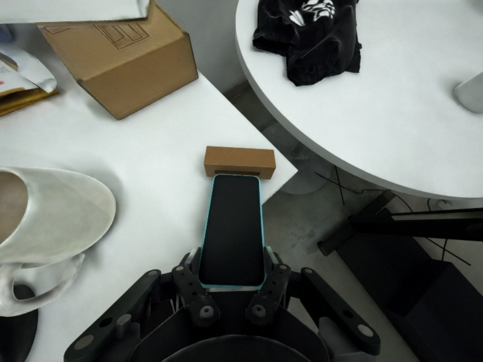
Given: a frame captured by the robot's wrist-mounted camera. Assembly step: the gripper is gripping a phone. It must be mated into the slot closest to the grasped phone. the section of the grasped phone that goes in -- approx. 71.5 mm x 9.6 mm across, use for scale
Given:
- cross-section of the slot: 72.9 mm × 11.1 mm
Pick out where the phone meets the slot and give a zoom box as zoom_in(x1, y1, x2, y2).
zoom_in(130, 80, 340, 290)
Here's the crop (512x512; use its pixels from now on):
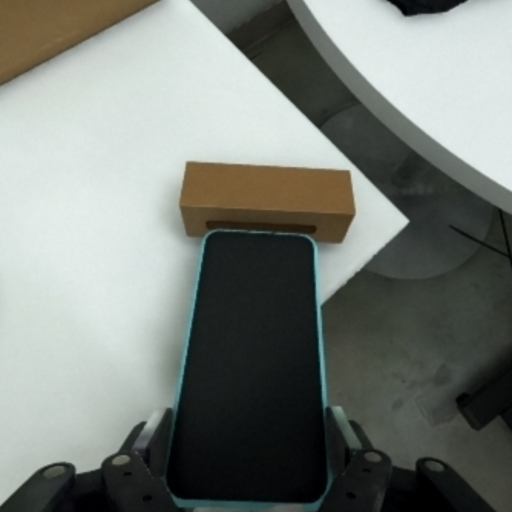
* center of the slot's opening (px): (261,227)
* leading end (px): (260,234)
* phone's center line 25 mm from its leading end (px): (258,266)
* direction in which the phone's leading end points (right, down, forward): [0.02, -0.81, 0.59]
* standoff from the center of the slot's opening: 7.4 mm
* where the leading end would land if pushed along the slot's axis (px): (260,224)
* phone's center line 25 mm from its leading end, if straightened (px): (259,268)
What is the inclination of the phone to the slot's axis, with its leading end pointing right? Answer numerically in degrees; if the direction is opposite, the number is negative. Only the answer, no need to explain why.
1.0
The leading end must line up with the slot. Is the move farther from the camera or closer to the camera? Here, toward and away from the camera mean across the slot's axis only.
farther
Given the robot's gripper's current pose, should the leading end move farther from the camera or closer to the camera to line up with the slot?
farther
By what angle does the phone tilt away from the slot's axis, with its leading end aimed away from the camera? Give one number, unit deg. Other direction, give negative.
5.2
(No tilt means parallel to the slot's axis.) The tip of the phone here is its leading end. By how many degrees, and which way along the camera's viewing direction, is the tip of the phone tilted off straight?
5.2° away from the camera
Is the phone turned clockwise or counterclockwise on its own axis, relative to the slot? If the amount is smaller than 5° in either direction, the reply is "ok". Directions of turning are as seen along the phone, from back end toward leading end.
ok
